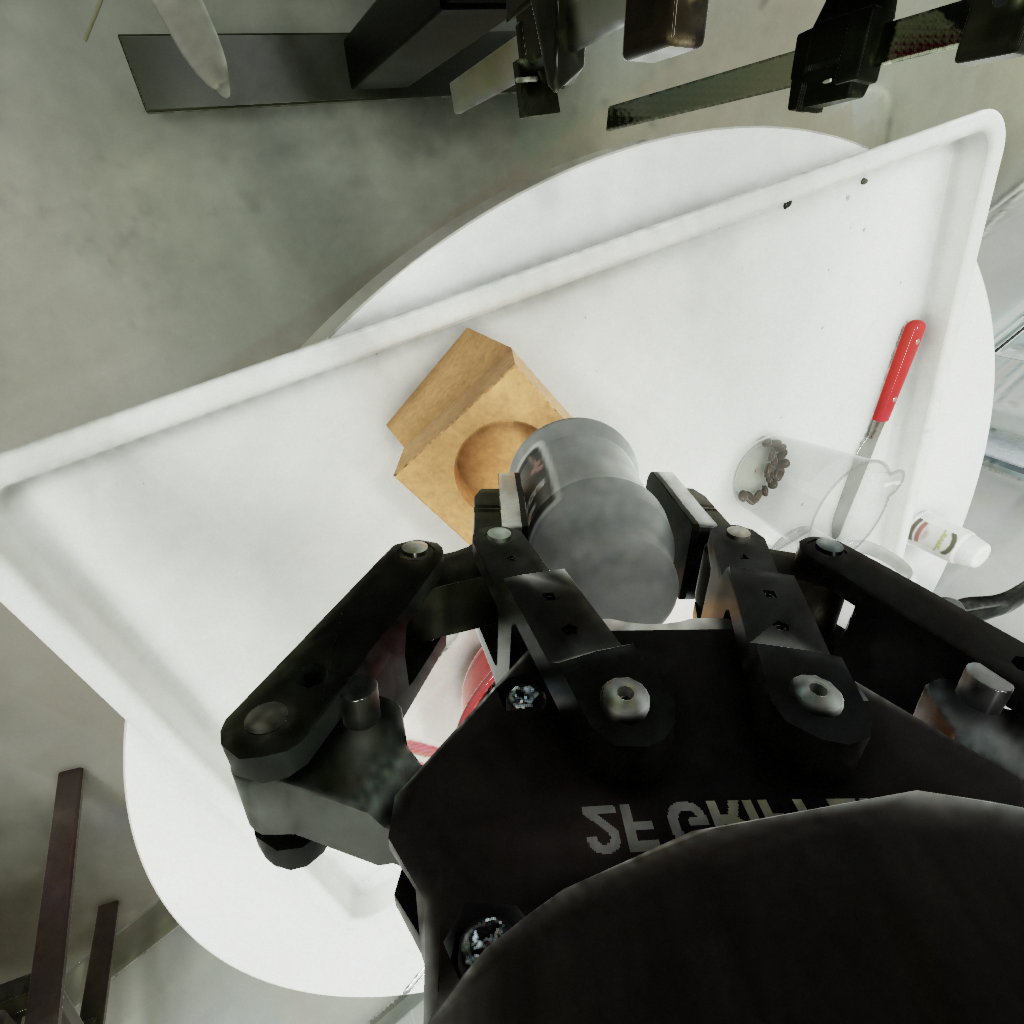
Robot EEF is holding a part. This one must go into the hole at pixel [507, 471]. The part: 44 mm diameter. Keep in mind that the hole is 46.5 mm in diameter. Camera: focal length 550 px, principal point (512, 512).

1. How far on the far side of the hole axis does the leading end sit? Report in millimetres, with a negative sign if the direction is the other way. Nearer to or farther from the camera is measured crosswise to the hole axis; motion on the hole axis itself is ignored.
-14
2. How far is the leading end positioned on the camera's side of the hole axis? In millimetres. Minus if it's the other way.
14
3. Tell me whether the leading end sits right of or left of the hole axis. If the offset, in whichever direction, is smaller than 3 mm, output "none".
right
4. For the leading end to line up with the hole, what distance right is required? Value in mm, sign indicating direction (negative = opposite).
-24
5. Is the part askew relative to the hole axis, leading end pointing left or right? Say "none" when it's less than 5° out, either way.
none
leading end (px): (572, 479)
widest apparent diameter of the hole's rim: 106 px
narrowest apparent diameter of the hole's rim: 98 px
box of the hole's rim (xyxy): [454, 420, 559, 518]
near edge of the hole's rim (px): (495, 421)
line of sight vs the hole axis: 23°
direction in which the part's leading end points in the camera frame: [-0.06, -0.44, 0.89]
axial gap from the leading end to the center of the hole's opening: 53 mm
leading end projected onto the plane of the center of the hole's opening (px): (554, 430)
